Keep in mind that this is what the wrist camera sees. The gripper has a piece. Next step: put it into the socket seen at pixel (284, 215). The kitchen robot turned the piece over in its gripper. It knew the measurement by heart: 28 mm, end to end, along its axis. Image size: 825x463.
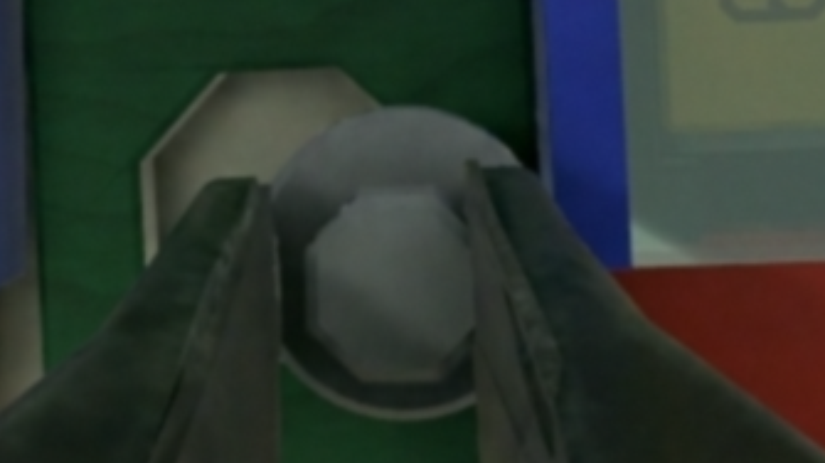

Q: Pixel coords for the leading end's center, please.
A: (404, 248)
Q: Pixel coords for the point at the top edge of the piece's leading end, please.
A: (404, 104)
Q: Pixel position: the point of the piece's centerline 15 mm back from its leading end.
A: (401, 268)
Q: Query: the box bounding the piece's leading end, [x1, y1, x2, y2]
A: [261, 104, 549, 393]
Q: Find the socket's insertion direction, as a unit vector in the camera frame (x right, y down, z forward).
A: [0.07, 0.05, 1.00]
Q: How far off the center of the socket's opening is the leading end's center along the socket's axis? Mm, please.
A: Hard to tell from nearly end-on: probably 10 to 29 mm. A look from the side would help.
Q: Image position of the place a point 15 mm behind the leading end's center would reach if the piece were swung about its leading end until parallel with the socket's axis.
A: (400, 268)
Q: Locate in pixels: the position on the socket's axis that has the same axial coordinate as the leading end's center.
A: (269, 231)
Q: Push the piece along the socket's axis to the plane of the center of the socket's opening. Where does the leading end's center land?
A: (408, 231)
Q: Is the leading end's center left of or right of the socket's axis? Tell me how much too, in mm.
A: right, 12.3 mm
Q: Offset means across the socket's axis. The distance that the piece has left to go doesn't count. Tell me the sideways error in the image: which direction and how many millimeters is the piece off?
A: Right, 12.3 mm
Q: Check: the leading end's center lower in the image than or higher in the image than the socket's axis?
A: lower
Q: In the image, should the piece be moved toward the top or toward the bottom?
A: Top
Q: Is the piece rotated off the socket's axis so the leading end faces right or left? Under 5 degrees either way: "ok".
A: ok
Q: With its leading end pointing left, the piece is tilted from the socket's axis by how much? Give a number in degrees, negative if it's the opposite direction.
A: 0
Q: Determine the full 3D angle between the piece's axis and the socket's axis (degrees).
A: 0 degrees
